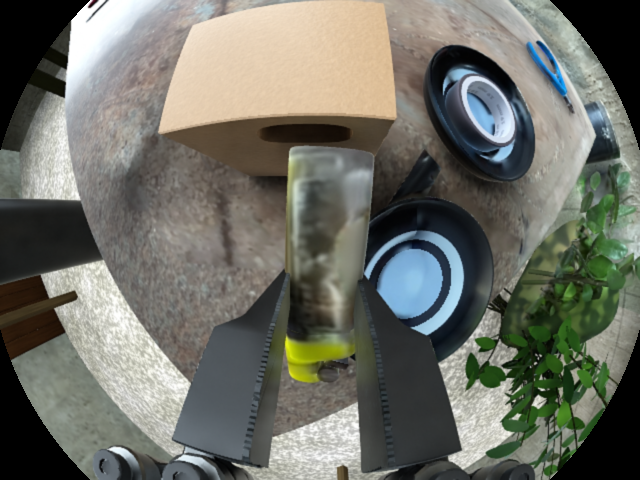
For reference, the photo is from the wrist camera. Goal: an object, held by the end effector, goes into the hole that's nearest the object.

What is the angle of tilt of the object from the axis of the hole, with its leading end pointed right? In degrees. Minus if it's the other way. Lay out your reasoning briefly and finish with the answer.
Leading end at (330, 148)
50 mm back along its center line: (322, 306)
If it were straight, that would be at (322, 317)
The difference has a component of 0.7 px right
At about 3.14 px/mm, that's 0.7 / 3.14 = 0.2 mm
Its rear end leans asin(0.2 / 50) = 0° that way
Final answer: 0

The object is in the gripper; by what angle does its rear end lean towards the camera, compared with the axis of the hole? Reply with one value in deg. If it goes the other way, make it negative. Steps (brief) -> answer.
Leading end at (330, 148)
50 mm back along its center line: (322, 306)
If it were straight, that would be at (322, 317)
The difference has a component of 9.0 px farther from the camera
At about 1.22 px/mm, that's 9.0 / 1.22 = 7.4 mm
Its rear end leans asin(7.4 / 50) = 9° that way, so its leading end points closer to the camera
Final answer: -9

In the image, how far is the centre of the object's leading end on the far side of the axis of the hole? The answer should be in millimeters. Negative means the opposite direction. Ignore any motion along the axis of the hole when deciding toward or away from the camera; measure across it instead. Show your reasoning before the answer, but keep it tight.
Leading end at (330, 148), hole at (303, 134)
Gap along the axis ≈ 3.5 mm
Pushed straight in, it lands at (331, 137)
Its miss has a component of 1.9 px farther from the camera
Scale that way ≈ 1.21 px/mm
Offset = 1.9 / 1.21 = 1.6 mm
Final answer: 1.6
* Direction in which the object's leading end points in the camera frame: [0.05, -0.97, -0.23]
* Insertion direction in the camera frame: [0.05, -1.00, -0.09]
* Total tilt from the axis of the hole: 8°
